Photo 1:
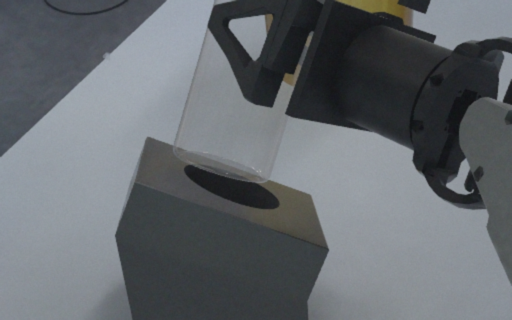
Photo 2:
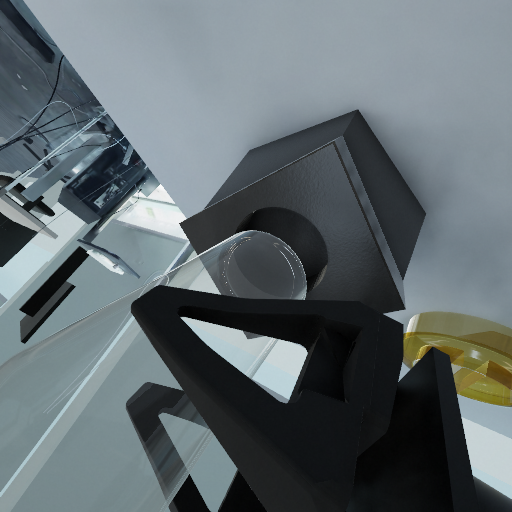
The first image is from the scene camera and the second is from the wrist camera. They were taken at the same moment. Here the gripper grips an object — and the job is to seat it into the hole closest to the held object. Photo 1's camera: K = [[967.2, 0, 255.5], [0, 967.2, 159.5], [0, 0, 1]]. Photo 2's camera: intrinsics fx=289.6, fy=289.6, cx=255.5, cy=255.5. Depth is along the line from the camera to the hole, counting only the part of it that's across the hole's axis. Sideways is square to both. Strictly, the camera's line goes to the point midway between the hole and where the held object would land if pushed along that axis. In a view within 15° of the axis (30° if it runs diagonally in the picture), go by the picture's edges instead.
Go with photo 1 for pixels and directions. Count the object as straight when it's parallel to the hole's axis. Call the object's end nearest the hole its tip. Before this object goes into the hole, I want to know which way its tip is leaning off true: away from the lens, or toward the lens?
Toward the lens

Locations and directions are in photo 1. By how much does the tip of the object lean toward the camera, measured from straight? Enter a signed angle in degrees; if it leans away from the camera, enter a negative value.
5°

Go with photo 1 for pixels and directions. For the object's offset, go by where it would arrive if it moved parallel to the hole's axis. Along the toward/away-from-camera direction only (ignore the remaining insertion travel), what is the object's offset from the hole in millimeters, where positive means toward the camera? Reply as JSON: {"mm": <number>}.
{"mm": 7.9}

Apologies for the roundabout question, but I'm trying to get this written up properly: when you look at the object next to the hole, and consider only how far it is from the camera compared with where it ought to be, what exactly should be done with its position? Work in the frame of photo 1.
Move it farther from the camera

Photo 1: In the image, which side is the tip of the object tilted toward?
Right

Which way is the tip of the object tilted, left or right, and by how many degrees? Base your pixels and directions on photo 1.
Right, 5 degrees

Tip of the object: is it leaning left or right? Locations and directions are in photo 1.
Right.

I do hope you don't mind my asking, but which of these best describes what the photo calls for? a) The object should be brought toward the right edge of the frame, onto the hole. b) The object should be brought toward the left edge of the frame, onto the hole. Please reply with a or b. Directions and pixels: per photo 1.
a

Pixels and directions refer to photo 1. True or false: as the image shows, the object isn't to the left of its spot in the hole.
False

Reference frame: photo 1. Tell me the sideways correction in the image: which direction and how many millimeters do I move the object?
Right, 11.5 mm
